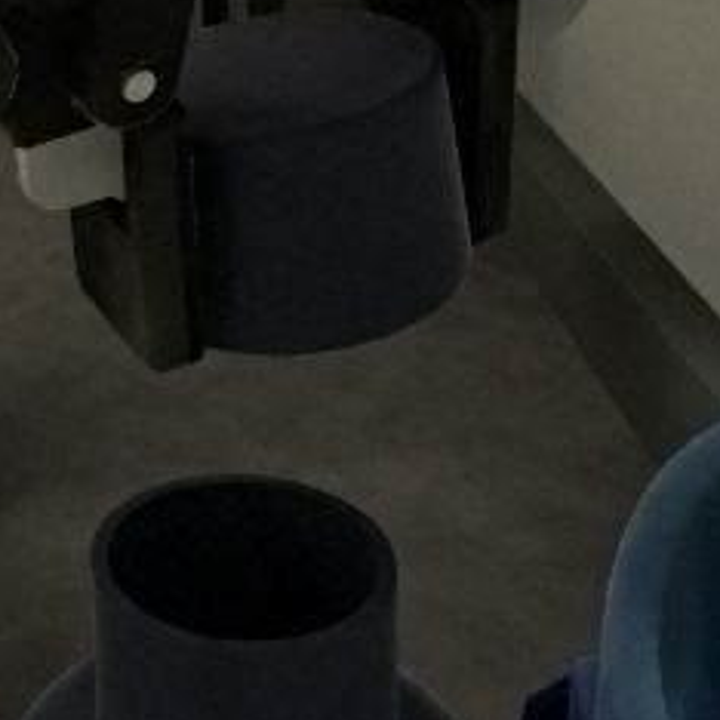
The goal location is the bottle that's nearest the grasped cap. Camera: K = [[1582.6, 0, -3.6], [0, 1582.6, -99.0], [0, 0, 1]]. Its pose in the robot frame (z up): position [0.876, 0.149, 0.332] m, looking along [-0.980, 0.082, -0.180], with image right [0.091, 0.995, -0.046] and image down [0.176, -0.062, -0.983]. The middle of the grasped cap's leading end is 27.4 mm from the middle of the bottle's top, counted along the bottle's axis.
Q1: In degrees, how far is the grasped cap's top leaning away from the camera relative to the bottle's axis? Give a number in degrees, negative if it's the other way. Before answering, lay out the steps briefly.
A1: If it were straight, the grasped cap would be seen about 66° from end-on
It's seen about 62° from end-on
Its top leans 66 - 62 = 4° closer to the camera, so its leading end points farther from the camera
=> -4
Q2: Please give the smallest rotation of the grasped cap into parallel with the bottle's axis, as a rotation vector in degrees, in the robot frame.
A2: [-9, -2, 0]
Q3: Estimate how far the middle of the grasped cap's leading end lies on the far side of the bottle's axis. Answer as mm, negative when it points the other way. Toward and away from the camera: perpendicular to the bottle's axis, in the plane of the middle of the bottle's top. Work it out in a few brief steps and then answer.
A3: Leading end at (303, 270), bottle at (241, 554)
Gap along the axis ≈ 27.4 mm
Pushed straight on, it lands at (306, 466)
Its miss has a component of 91.2 px farther from the camera
Scale that way ≈ 4.42 px/mm
Offset = 91.2 / 4.42 = 20.6 mm
=> +20.6
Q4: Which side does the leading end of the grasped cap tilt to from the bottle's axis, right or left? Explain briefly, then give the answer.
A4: Leading end at (303, 270)
20 mm back along its center line: (278, 128)
If it were straight, that would be at (302, 122)
The difference has a component of 24.0 px left
At about 8.05 px/mm, that's 24.0 / 8.05 = 3.0 mm
Its top leans asin(3.0 / 20) = 9° that way, so its leading end points right
=> right
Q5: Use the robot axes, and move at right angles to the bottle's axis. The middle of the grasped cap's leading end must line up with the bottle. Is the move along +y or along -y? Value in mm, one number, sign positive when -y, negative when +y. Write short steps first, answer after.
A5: Move right ≈ -8.2 mm, along [0.25, 0.97, 0.00]
Move farther from the camera ≈ -20.7 mm, along [-0.97, 0.25, 0.00]
y: -8.2 × 0.97 + -20.7 × 0.25 = -13.1 mm
=> +13.1
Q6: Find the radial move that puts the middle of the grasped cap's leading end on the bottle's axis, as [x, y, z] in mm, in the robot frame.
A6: [17.9, -13.2, 0.0]
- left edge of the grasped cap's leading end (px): (142, 288)
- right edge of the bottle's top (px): (397, 562)
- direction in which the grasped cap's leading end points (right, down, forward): [0.21, 0.95, 0.23]
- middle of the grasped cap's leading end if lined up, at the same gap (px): (236, 341)
